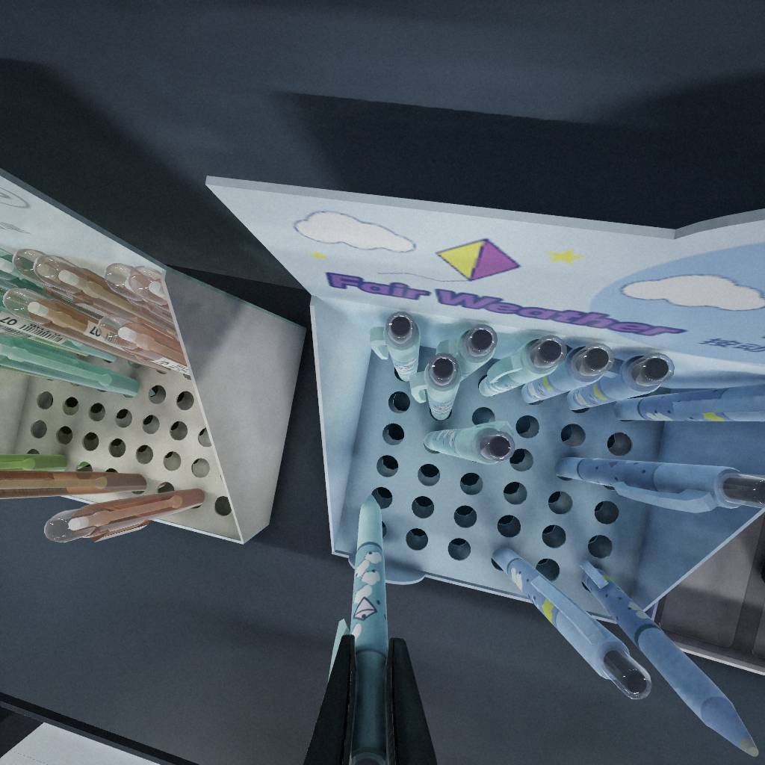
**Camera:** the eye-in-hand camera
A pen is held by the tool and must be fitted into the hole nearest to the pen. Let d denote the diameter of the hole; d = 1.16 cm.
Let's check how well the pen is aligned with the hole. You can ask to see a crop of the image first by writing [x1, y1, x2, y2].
[320, 430, 420, 530]
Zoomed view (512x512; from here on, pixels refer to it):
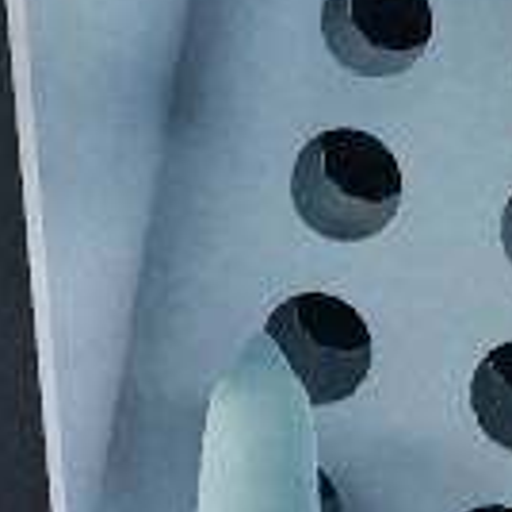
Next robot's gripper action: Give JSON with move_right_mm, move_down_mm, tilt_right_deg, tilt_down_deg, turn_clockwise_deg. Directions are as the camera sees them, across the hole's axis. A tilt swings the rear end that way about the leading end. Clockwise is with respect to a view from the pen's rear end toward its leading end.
{"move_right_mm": 3.7, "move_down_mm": 3.2, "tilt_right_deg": -10, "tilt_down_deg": -12, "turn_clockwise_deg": 0}
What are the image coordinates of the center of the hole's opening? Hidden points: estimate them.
x=316, y=349
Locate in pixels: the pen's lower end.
x=260, y=342
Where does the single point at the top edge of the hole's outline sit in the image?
x=316, y=291
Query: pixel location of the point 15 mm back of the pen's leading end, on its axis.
x=259, y=415
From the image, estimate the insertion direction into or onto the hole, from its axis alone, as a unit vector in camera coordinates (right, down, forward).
[0.16, 0.02, 0.99]
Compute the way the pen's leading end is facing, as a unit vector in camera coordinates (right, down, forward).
[-0.02, -0.19, 0.98]
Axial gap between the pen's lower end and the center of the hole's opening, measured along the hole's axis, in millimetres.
11 mm
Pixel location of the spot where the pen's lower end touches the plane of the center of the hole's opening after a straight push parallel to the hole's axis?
x=280, y=316
